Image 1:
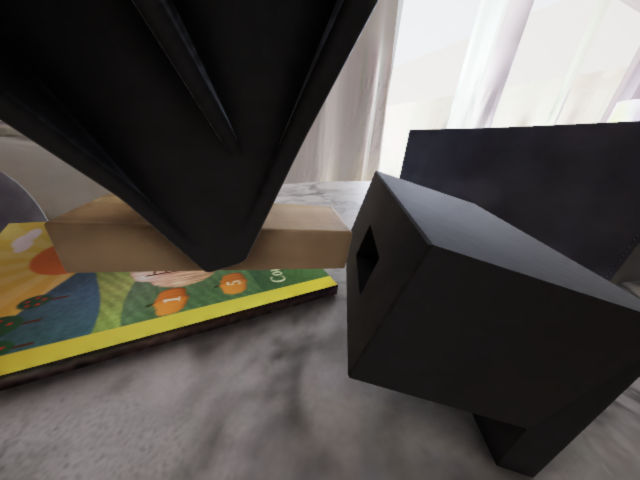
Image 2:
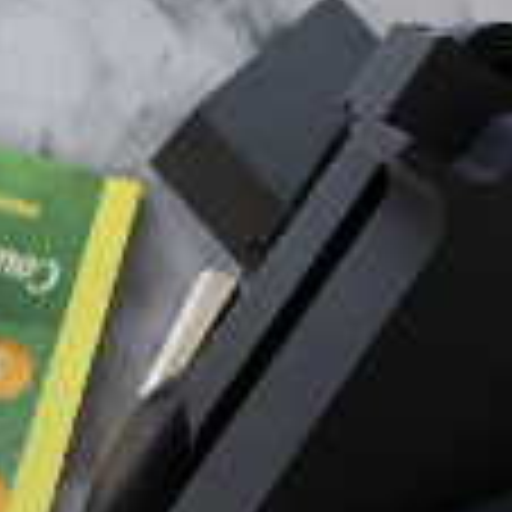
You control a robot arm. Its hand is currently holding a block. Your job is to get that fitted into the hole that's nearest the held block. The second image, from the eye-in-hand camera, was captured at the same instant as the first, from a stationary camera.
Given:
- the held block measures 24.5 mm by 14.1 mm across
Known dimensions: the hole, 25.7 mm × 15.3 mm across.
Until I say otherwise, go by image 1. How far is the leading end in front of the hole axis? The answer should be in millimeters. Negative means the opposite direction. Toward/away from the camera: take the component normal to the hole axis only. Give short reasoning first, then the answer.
Image 1: leading end at (338, 234), hole at (365, 256)
Image 2: leading end at (252, 295), hole at (293, 281)
Let g be the gap along the axis, d the offset away from image 1's camera, and s the offset downward in image 1
s ≈ -4.5 mm
In image 1 it looks 11.8 mm out along the axis: 0.97 g + 0.26 d + 0.01 s = 11.8
In image 2 it looks -5.0 mm across the axis (right is positive): -0.97 d + 0.23 s = -5.0
Solving: g = 11.1 mm, d = 4.1 mm
Answer: -4.1
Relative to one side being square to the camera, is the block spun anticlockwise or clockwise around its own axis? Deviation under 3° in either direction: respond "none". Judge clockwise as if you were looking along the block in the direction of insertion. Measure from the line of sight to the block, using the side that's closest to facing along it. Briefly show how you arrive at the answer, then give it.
Across its leading end, its midline runs from (335, 251) to (341, 217)
Square to the camera, that would run from (338, 253) to (339, 216)
So it's rolled about 26° clockwise
Answer: Clockwise
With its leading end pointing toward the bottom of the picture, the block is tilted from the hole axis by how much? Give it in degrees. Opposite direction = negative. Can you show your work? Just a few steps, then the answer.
Leading end at (338, 234)
50 mm back along its center line: (188, 231)
If it were straight, that would be at (208, 193)
The difference has a component of 39.6 px toward the bottom of the picture
At about 2.94 px/mm, that's 39.6 / 2.94 = 13.5 mm
Its tail end leans asin(13.5 / 50) = 16° that way, so its leading end points toward the top of the picture
Answer: -16
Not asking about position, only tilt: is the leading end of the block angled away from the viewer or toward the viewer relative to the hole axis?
Away
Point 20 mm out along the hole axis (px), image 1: (312, 239)
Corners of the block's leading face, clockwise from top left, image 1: (332, 206), (353, 232), (345, 269), (327, 236)
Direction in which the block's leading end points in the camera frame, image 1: [0.97, 0.02, 0.26]
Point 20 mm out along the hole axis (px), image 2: (241, 343)
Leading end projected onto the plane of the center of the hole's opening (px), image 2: (281, 262)
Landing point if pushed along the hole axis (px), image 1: (366, 243)
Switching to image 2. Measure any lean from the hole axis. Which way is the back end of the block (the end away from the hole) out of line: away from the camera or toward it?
Away from the camera
